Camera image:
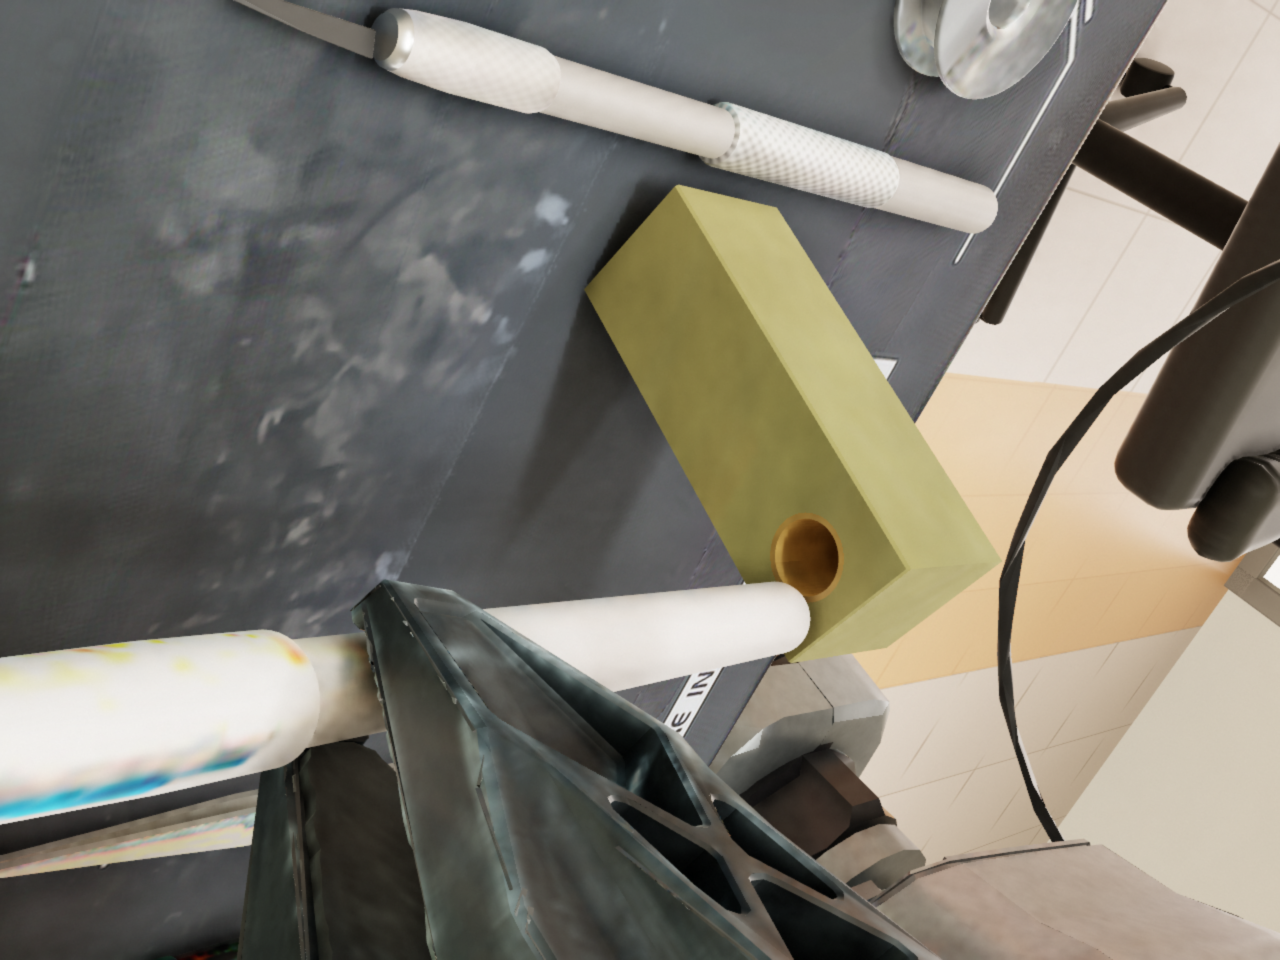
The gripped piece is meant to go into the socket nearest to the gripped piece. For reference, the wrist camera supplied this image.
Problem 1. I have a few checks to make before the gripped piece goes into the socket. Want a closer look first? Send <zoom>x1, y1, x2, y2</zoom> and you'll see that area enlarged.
<zoom>570, 490, 930, 850</zoom>
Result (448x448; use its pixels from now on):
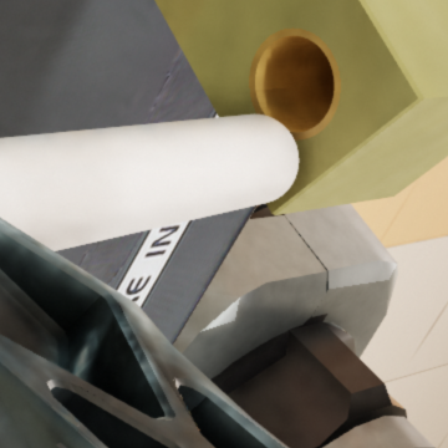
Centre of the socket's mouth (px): (293, 84)
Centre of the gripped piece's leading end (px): (257, 158)
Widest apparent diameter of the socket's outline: 97 px
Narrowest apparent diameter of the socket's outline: 79 px
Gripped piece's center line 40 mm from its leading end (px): (67, 189)
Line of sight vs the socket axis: 36°
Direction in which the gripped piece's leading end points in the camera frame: [0.43, 0.03, 0.90]
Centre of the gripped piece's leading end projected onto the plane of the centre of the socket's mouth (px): (271, 157)
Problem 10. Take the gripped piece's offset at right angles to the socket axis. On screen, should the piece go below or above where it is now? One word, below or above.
above
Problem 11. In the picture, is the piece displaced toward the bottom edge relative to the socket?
Yes
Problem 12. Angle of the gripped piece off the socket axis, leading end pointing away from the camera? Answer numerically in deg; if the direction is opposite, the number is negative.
17
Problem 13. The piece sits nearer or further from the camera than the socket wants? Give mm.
Further, 3 mm.
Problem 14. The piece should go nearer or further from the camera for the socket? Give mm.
Nearer, 3 mm.
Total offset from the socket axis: 7 mm
